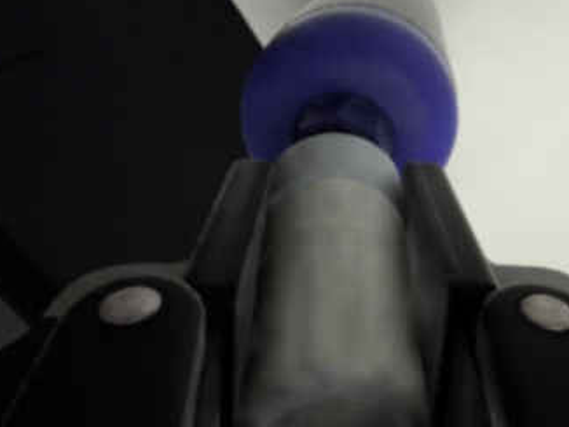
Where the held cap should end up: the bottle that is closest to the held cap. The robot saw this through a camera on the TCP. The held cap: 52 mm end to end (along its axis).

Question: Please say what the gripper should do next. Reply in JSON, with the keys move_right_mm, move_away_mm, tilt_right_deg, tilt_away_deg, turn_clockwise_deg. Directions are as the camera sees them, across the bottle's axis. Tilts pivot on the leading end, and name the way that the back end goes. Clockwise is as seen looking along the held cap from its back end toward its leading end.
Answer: {"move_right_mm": -1.3, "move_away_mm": -3.5, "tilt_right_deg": -7, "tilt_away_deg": 3, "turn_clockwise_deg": 0}

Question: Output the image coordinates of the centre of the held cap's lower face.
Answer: (333,196)

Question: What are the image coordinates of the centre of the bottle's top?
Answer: (334,166)

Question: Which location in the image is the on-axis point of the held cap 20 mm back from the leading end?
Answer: (333,262)

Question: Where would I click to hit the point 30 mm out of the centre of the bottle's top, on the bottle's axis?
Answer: (304,265)

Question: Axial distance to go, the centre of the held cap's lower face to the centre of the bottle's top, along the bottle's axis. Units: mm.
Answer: 4.5 mm

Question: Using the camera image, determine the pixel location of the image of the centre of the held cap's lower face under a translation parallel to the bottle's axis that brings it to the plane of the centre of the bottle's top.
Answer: (337,184)

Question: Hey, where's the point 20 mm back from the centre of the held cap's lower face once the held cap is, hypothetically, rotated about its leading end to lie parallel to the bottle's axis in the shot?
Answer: (314,264)
